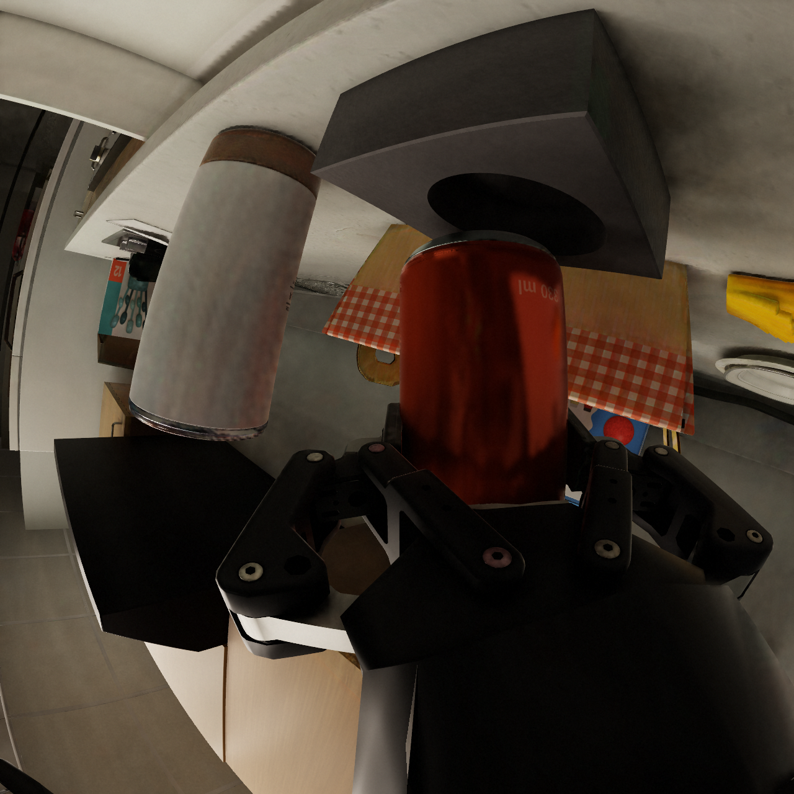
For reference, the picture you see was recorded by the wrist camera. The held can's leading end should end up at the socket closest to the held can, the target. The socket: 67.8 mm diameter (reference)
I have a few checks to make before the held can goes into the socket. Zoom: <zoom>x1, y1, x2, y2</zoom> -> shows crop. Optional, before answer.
<zoom>230, 150, 680, 600</zoom>
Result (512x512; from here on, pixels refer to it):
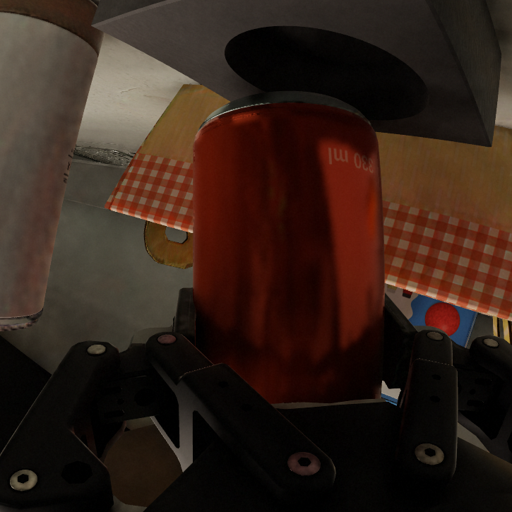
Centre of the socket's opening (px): (325,79)
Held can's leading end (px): (284,119)
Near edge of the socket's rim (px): (340,33)
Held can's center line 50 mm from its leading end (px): (289,256)
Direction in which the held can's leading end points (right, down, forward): [0.00, -1.00, 0.02]
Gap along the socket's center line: 11.3 mm
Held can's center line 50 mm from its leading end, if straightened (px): (250,252)
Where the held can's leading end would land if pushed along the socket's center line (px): (291,91)
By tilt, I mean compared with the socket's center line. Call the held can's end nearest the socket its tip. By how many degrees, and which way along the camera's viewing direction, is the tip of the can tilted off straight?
5° away from the camera
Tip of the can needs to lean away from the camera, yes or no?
No
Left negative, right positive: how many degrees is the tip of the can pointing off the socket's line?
-16°
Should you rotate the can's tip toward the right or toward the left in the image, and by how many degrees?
Toward the right, 16°
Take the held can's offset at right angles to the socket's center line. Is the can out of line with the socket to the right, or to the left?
left
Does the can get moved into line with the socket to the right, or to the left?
right
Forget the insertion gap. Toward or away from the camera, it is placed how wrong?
Too far away from the camera
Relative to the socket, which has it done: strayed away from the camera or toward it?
away
